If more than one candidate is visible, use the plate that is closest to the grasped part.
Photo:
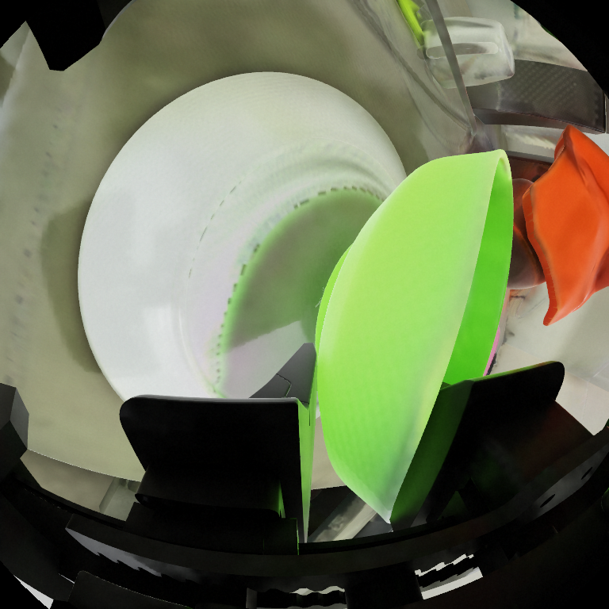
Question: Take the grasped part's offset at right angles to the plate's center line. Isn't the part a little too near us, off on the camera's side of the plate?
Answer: No
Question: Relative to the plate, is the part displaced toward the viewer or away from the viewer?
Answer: Away from the viewer
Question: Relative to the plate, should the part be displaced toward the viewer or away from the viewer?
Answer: Toward the viewer
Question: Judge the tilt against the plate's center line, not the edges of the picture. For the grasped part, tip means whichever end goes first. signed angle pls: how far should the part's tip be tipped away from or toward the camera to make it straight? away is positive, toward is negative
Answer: +4°
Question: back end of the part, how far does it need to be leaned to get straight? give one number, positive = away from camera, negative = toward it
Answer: -4°
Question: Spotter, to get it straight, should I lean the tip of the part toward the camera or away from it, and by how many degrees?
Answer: Away from the camera, 4°
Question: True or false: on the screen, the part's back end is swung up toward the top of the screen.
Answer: True
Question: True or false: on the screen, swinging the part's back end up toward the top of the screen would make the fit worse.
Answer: True
